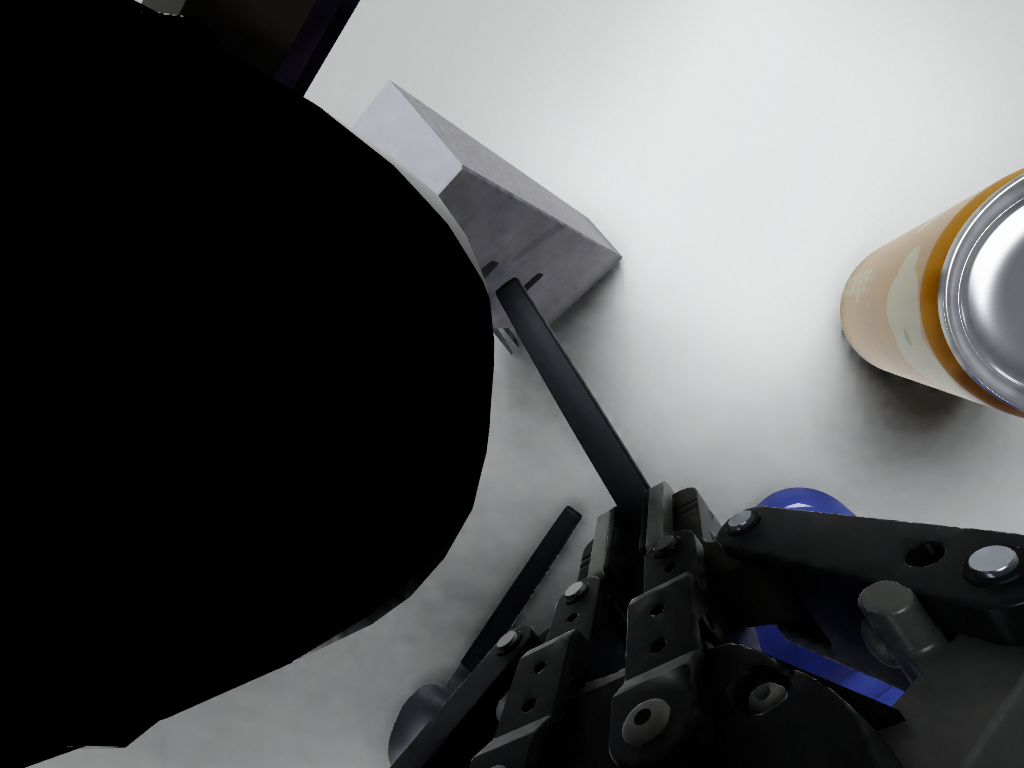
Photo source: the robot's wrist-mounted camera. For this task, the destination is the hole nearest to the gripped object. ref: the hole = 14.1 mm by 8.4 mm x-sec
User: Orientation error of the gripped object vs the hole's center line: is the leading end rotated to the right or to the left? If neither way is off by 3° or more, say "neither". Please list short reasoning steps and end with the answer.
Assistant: Leading end at (505, 283)
50 mm back along its center line: (587, 422)
If it were straight, that would be at (609, 407)
The difference has a component of 25.8 px to the left
At about 3.37 px/mm, that's 25.8 / 3.37 = 7.7 mm
Its back end leans asin(7.7 / 50) = 9° that way, so its leading end points to the right
So: Right
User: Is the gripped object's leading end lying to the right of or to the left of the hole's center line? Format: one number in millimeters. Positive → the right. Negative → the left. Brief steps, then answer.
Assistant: Leading end at (505, 283), hole at (479, 277)
Gap along the axis ≈ 5.5 mm
Pushed straight in, it lands at (494, 270)
Its miss has a component of 16.4 px to the right
Scale that way ≈ 3.24 px/mm
Offset = 16.4 / 3.24 = 5.1 mm
So: 5.1
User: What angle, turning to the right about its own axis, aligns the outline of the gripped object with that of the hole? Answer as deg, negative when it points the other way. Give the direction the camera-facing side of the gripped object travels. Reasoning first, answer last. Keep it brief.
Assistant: Across its leading end, its midline runs from (494, 291) to (516, 275)
Matched to the hole, that would run from (494, 291) to (515, 275)
So it's rolled about 2° to the right
So: -2
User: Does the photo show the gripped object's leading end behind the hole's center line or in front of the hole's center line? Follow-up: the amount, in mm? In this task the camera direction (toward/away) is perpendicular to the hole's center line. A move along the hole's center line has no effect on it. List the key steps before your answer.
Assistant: Leading end at (505, 283), hole at (479, 277)
Gap along the axis ≈ 5.5 mm
Pushed straight in, it lands at (494, 270)
Its miss has a component of 4.4 px away from the viewer
Scale that way ≈ 1.04 px/mm
Offset = 4.4 / 1.04 = 4.2 mm
So: Behind, 4.2 mm
